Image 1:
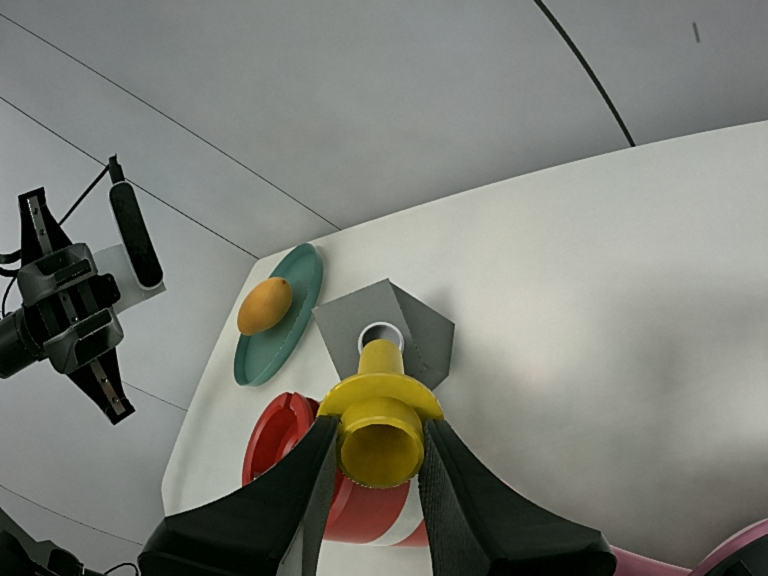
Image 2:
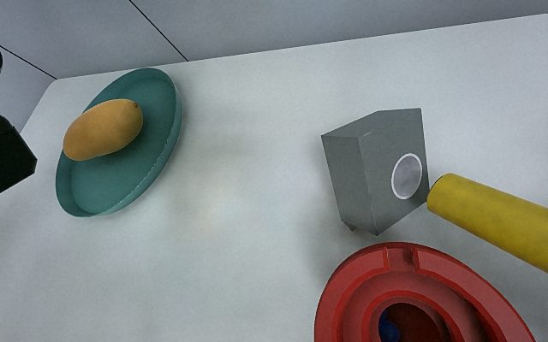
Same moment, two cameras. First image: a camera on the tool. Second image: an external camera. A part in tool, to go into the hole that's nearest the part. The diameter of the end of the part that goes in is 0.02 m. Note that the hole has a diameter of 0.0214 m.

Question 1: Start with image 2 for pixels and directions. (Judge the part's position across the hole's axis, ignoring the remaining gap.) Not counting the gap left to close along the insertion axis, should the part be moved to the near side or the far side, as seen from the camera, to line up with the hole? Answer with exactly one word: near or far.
near
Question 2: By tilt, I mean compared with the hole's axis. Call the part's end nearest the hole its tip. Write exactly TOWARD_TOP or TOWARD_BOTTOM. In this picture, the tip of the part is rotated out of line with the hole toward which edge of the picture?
TOWARD_TOP
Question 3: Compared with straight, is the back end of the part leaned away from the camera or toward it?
Away from the camera
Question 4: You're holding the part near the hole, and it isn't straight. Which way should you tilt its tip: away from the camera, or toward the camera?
away
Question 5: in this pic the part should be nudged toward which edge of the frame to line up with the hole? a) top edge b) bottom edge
a
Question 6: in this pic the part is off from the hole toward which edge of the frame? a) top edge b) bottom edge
b
